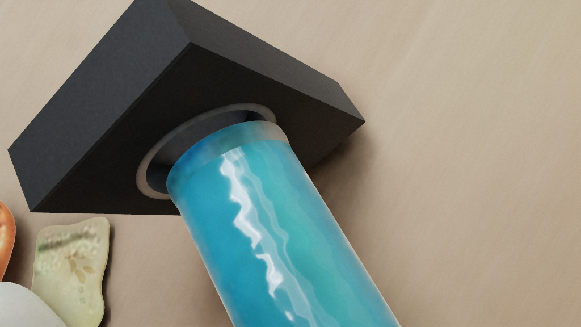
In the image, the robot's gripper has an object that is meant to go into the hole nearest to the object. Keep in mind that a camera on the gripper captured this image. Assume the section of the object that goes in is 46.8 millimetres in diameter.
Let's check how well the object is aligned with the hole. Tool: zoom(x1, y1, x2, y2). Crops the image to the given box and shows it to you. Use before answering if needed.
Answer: zoom(30, 27, 330, 327)
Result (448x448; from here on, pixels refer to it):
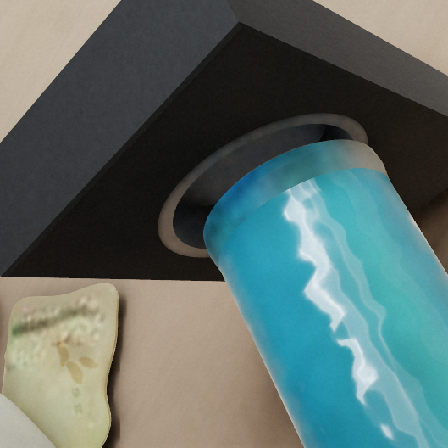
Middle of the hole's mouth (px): (268, 190)
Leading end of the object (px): (291, 198)
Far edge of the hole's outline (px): (289, 226)
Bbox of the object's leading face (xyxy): [201, 134, 375, 254]
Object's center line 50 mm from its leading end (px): (389, 378)
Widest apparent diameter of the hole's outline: 201 px
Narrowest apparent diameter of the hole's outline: 93 px
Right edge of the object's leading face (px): (374, 153)
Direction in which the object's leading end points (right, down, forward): [-0.48, -0.78, 0.40]
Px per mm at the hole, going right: 4.1
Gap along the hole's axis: 5 mm
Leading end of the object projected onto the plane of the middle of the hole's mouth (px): (282, 182)

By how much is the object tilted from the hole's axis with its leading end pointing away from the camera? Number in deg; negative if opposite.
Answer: +1

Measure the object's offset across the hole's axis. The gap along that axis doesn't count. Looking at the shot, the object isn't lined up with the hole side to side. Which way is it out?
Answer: Right
